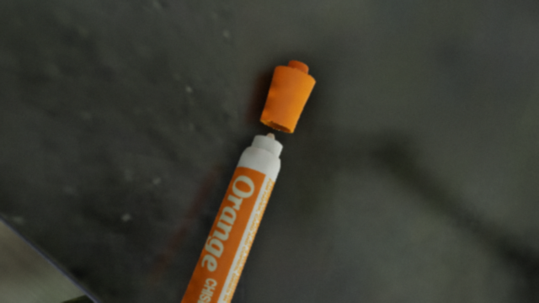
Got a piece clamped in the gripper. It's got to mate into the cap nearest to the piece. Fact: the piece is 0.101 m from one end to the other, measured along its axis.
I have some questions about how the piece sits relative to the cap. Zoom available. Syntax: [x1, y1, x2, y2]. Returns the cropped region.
[200, 110, 340, 250]
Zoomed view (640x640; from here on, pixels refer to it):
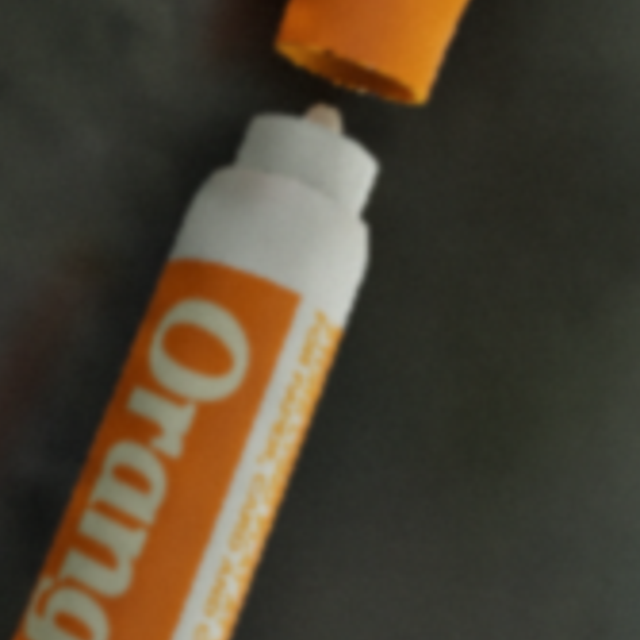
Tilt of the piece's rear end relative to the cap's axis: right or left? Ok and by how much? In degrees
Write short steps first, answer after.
Leading end at (328, 107)
50 mm back along its center line: (128, 625)
If it were straight, that would be at (138, 626)
The difference has a component of 9.0 px left
At about 11.45 px/mm, that's 9.0 / 11.45 = 0.8 mm
Its rear end leans asin(0.8 / 50) = 1° that way, so its leading end points right
Answer: Left, 1 degree
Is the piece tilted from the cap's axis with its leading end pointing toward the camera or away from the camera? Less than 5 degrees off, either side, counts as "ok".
Away
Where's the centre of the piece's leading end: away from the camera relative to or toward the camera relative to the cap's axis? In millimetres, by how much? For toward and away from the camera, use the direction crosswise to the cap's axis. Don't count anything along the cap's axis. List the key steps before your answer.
Leading end at (328, 107), cap at (349, 73)
Gap along the axis ≈ 3.8 mm
Pushed straight in, it lands at (342, 69)
Its miss has a component of 1.1 px toward the camera
Scale that way ≈ 1.81 px/mm
Offset = 1.1 / 1.81 = 0.6 mm
Answer: Toward, 0.6 mm
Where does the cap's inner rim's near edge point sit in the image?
(354, 61)
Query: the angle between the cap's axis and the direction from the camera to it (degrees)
80 degrees
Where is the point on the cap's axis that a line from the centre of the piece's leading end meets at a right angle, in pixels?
(335, 111)
